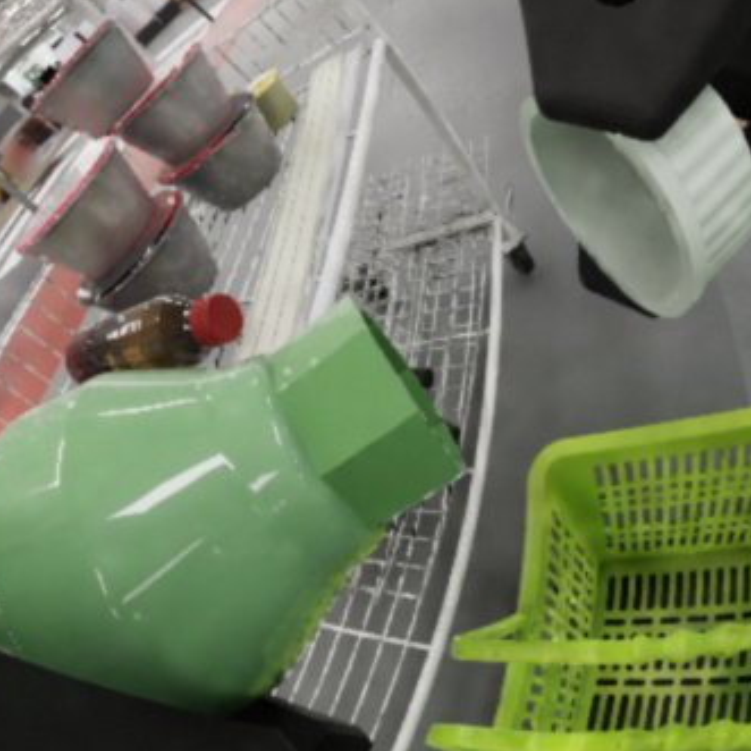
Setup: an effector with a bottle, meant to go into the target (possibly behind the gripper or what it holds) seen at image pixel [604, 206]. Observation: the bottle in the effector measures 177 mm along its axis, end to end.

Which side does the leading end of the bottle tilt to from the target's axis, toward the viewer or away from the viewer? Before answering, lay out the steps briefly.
If it were straight, the bottle would be seen about 93° from end-on
It's seen about 94° from end-on
Its back end leans 94 - 93 = 1° away from the viewer, so its leading end points toward the viewer
So: toward

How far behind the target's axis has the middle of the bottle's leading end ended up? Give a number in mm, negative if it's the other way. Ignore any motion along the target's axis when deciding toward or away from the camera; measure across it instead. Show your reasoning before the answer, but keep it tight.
Leading end at x=413, y=383, target at x=604, y=206
Gap along the axis ≈ 34.3 mm
Pushed straight in, it lands at x=616, y=217
Its miss has a component of 3.1 px toward the viewer
Scale that way ≈ 3.0 px/mm
Offset = 3.1 / 3.0 = 1.0 mm
So: -1.0

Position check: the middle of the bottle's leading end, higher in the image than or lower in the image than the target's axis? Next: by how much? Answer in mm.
lower, 1.9 mm

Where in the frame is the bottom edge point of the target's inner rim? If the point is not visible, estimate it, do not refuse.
x=669, y=302

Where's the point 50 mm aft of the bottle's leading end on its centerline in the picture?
x=131, y=562

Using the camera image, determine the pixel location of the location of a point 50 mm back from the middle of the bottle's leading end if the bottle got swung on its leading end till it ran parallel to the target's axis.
x=126, y=564
